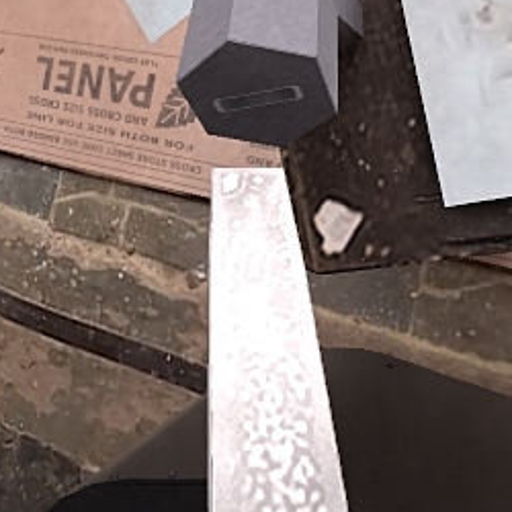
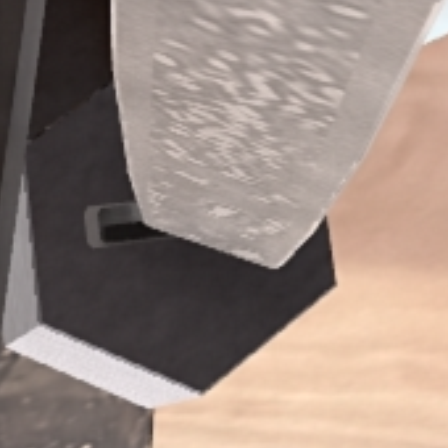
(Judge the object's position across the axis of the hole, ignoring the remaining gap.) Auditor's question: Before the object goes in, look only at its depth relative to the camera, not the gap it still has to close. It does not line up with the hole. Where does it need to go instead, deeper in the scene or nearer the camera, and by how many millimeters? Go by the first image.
Deeper in the scene, 6 mm
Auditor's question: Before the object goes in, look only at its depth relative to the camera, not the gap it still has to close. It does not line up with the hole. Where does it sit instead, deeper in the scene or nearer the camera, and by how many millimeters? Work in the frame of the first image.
Nearer the camera, 6 mm
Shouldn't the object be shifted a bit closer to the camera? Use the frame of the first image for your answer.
No
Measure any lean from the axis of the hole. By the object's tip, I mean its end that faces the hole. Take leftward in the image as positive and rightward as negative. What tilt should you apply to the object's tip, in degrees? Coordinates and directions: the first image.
-10°
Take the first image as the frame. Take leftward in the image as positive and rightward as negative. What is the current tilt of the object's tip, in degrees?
10°
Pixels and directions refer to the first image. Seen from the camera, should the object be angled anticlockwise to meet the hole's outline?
Yes
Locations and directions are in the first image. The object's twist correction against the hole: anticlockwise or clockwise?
The twist correction is anticlockwise.
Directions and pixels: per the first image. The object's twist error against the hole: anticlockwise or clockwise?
The twist error is clockwise.
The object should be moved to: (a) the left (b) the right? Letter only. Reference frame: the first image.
b
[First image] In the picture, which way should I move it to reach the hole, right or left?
right
